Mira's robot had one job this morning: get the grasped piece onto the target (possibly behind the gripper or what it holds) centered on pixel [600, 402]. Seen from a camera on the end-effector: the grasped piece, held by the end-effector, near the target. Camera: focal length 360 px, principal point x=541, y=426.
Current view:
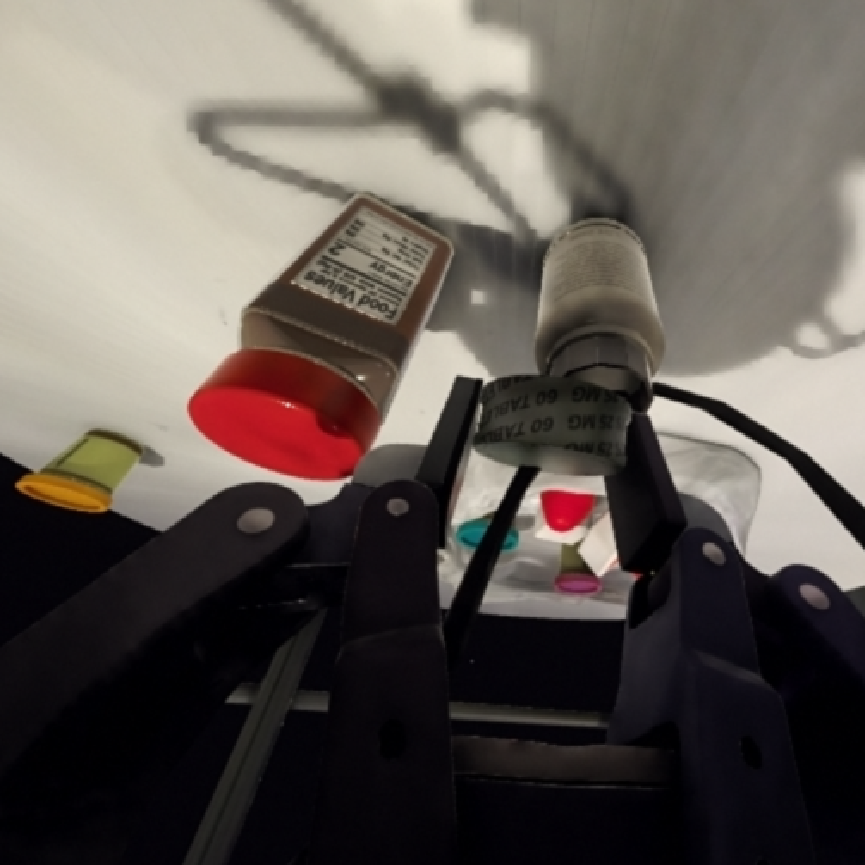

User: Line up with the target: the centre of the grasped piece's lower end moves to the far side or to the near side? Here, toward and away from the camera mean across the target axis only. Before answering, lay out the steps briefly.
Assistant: Leading end at x=555, y=406, target at x=600, y=402
Gap along the axis ≈ 15.6 mm
Pushed straight on, it lands at x=557, y=366
Its miss has a component of 36.3 px to the near side
Scale that way ≈ 2.3 px/mm
Offset = 36.3 / 2.3 = 15.8 mm
=> Far side

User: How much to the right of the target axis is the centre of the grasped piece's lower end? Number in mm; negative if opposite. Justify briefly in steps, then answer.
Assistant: Leading end at x=555, y=406, target at x=600, y=402
Gap along the axis ≈ 15.6 mm
Pushed straight on, it lands at x=557, y=366
Its miss has a component of 42.5 px left
Scale that way ≈ 3.27 px/mm
Offset = 42.5 / 3.27 = 13.0 mm
=> -13.0

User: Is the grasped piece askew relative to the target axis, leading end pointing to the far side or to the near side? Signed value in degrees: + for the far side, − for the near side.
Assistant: -21

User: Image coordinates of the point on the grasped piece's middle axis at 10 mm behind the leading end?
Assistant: x=550, y=442

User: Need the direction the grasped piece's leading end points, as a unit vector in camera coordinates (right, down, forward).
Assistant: [0.14, -0.95, 0.27]

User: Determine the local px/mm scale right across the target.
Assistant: 3.1
